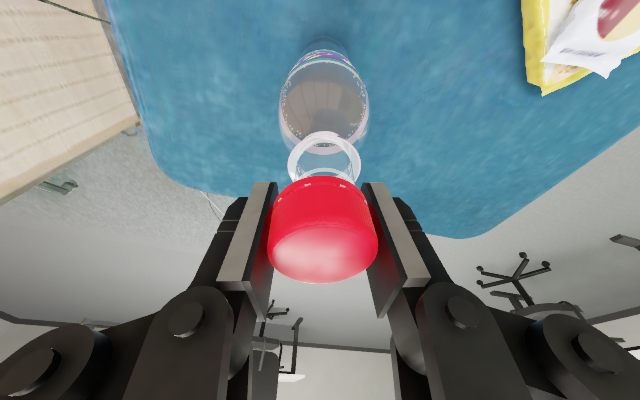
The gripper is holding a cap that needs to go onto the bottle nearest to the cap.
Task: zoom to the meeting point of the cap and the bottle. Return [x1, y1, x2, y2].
[170, 30, 390, 250]
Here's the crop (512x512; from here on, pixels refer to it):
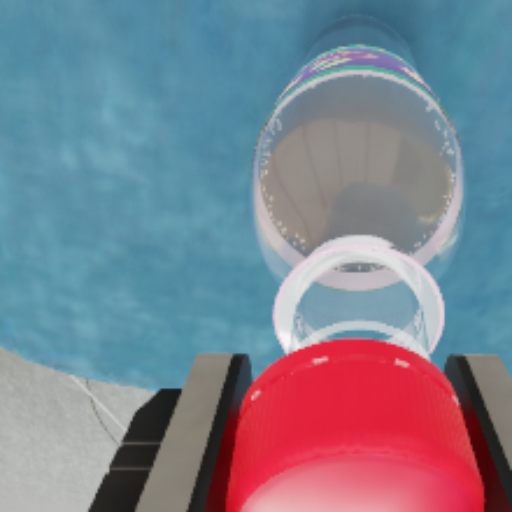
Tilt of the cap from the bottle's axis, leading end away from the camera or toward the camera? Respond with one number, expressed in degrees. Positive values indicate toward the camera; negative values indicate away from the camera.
-3
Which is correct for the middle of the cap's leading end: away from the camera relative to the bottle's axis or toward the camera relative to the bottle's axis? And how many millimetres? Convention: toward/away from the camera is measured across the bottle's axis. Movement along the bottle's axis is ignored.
4.1 mm toward
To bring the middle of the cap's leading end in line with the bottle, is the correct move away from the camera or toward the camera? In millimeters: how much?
4.1 mm away
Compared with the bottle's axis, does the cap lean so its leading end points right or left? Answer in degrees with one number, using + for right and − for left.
-3
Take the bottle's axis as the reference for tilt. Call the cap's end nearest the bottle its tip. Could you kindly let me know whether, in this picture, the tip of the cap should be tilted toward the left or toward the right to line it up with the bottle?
The tip should be tilted toward the right.
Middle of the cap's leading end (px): (350,428)
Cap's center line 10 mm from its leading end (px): (353,485)
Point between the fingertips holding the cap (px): (348,427)
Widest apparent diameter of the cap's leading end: 219 px
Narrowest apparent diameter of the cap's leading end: 157 px
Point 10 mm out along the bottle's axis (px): (359,425)
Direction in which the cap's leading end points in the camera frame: [-0.05, -0.65, 0.76]
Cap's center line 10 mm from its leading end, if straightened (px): (349,487)
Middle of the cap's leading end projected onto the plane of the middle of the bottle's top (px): (351,362)
